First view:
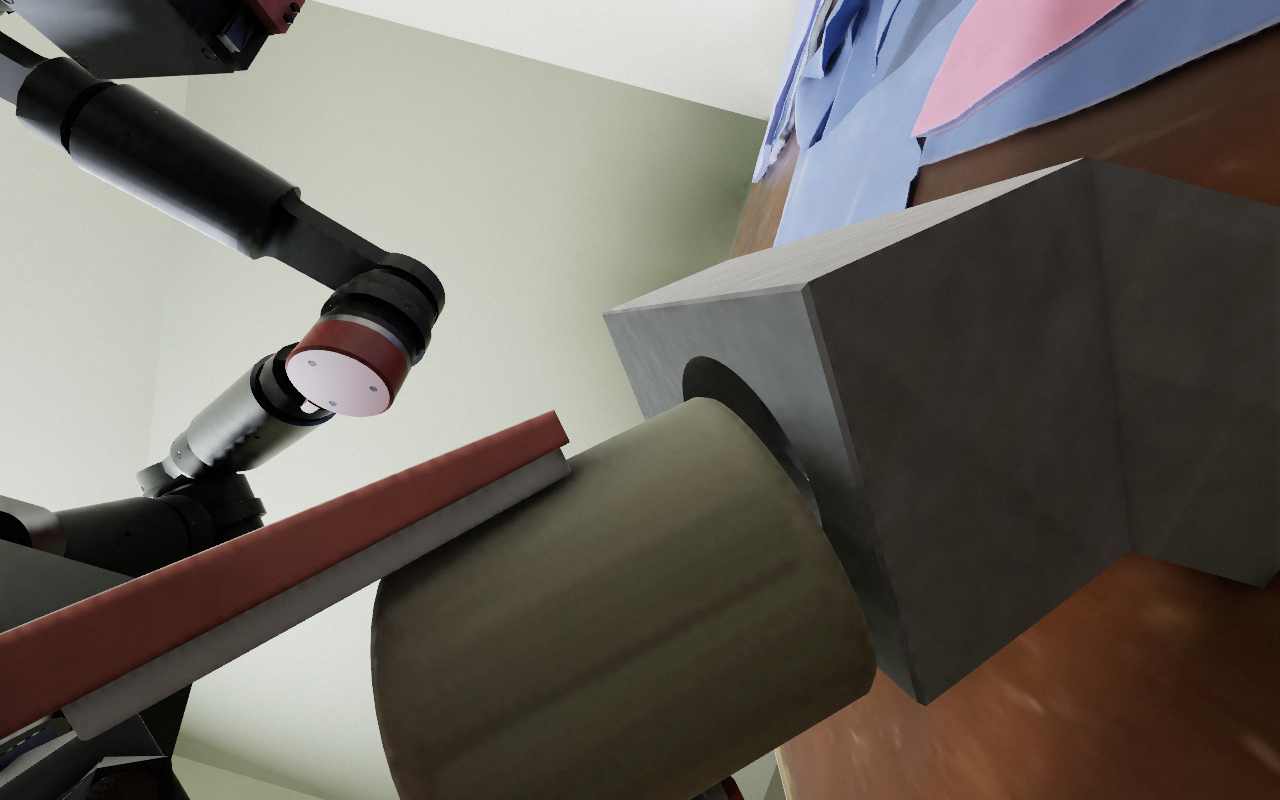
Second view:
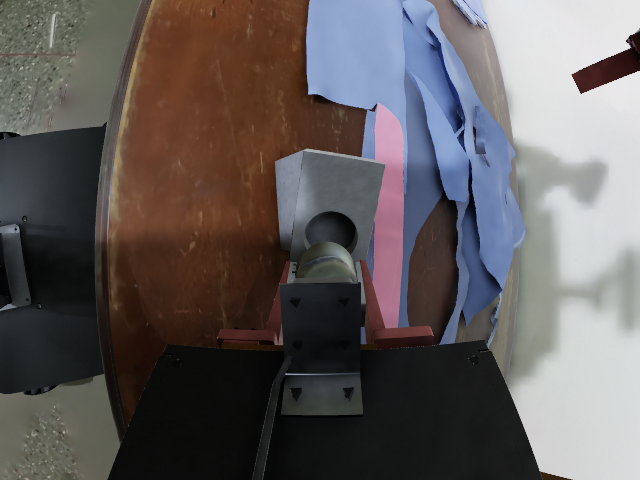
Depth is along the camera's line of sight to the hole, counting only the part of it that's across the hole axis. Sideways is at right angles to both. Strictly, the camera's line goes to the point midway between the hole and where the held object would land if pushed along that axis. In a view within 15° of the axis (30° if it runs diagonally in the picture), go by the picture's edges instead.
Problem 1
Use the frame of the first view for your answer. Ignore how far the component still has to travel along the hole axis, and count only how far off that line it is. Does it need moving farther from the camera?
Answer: Yes.
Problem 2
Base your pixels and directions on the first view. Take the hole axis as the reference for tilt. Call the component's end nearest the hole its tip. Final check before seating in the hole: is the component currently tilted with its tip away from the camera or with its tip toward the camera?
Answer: It is tilted with its tip 6° toward the camera.
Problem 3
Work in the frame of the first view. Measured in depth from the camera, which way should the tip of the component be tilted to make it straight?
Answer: Away from the camera
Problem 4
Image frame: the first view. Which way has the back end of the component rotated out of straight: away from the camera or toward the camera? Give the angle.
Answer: Away from the camera, 6°
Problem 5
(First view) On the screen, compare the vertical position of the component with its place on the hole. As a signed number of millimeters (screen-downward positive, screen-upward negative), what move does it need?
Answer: -10.2 mm
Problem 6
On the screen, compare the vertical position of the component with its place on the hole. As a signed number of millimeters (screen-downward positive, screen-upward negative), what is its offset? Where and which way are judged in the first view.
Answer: +10.2 mm
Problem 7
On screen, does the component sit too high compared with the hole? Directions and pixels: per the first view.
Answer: No
